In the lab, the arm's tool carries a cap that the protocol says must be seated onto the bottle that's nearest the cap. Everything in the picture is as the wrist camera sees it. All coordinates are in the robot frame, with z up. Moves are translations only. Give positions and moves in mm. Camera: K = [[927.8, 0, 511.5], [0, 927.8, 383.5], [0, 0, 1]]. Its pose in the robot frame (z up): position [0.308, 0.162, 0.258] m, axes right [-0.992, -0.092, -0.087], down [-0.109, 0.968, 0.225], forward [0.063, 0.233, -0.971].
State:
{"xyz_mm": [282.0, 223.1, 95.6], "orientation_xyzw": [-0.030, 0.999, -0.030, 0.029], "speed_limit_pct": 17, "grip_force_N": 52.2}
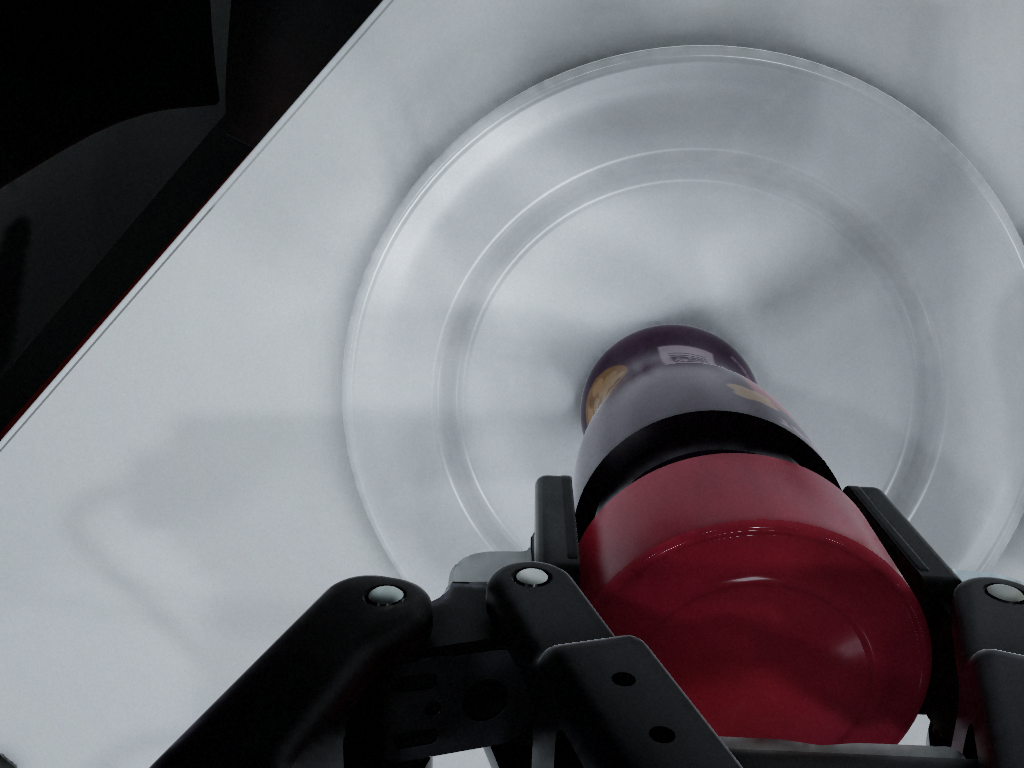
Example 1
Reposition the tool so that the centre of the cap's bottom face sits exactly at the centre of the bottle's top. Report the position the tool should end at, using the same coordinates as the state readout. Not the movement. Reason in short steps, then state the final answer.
Now at [282.0, 223.1, 95.6]
Move by [0.1, -0.9, -6.3]
x: 282.0 + 0.1 = 282.1
y: 223.1 - 0.9 = 222.2
z: 95.6 - 6.3 = 89.3
Answer: [282.1, 222.2, 89.3]
